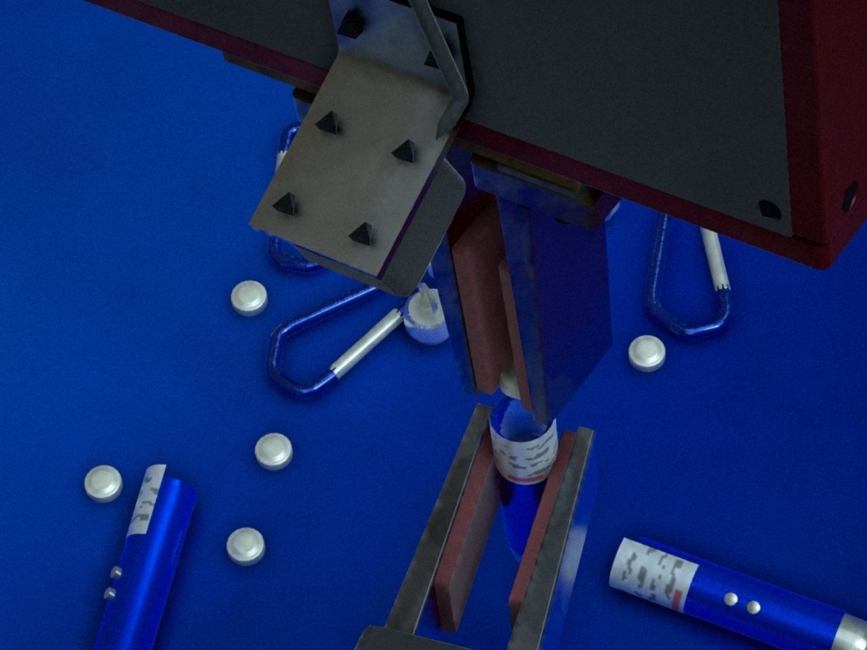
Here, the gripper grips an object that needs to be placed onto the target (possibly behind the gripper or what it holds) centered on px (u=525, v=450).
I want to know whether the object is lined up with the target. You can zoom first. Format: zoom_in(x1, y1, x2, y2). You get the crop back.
zoom_in(420, 330, 620, 530)
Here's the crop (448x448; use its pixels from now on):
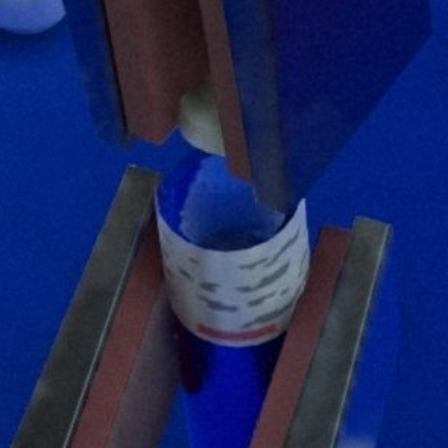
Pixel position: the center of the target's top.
(236, 269)
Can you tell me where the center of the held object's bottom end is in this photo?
(228, 127)
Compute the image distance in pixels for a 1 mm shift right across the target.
10.7
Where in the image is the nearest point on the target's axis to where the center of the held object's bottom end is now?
(222, 106)
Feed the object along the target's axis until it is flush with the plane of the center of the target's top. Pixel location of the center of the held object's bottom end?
(242, 290)
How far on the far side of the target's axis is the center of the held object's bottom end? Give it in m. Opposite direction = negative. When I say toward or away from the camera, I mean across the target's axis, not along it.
-0.002
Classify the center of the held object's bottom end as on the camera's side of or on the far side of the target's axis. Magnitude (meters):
Camera's side, 0.002 m
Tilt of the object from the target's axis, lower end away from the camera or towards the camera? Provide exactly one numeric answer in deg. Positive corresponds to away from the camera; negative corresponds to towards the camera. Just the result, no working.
-24
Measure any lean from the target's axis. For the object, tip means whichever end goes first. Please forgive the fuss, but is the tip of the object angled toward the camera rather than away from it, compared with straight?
Yes
